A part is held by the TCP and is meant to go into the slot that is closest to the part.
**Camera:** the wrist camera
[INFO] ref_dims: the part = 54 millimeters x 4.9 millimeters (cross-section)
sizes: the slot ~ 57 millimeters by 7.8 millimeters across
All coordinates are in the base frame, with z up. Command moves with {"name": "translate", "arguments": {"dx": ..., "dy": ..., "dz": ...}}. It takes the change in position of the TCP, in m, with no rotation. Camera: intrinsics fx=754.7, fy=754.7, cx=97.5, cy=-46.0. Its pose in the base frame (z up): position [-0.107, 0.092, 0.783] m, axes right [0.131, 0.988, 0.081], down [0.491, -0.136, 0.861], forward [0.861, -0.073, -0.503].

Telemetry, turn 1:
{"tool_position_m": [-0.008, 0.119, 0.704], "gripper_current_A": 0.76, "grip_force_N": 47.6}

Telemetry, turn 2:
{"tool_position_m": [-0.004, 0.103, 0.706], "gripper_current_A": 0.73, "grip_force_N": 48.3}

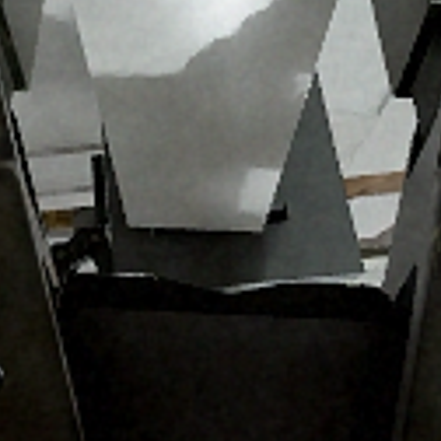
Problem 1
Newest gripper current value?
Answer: 0.73 A
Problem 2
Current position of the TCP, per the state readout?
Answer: [-0.004, 0.103, 0.706]
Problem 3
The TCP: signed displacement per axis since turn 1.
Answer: [0.004, -0.016, 0.002]
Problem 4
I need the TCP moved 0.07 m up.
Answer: {"name": "translate", "arguments": {"dx": 0.000, "dy": 0.000, "dz": 0.070}}
